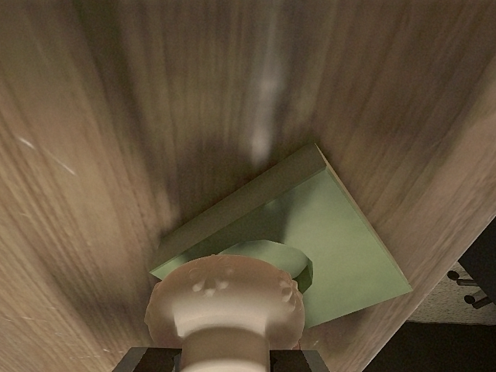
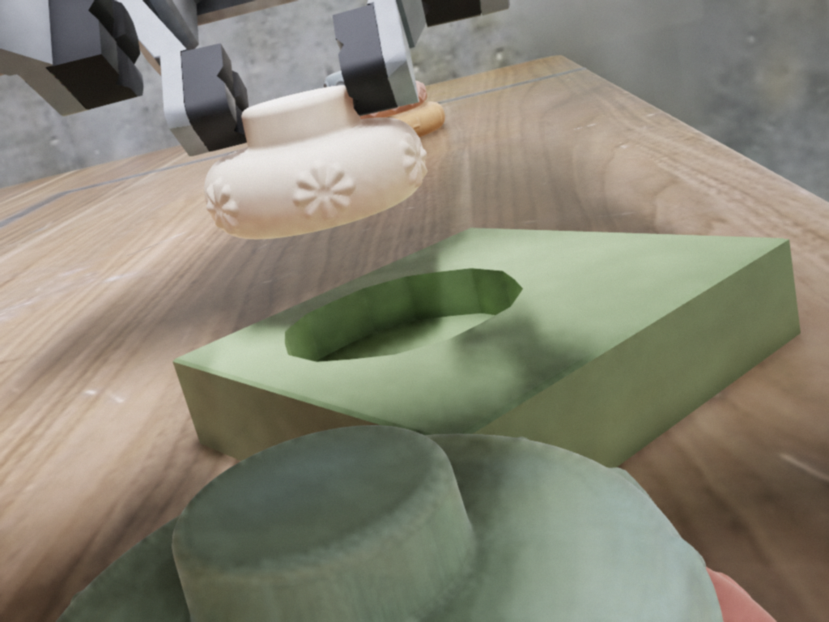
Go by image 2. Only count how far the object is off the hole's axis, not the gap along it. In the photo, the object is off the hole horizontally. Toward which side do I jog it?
The right side
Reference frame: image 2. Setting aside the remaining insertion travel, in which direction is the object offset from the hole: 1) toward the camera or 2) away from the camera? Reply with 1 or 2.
2
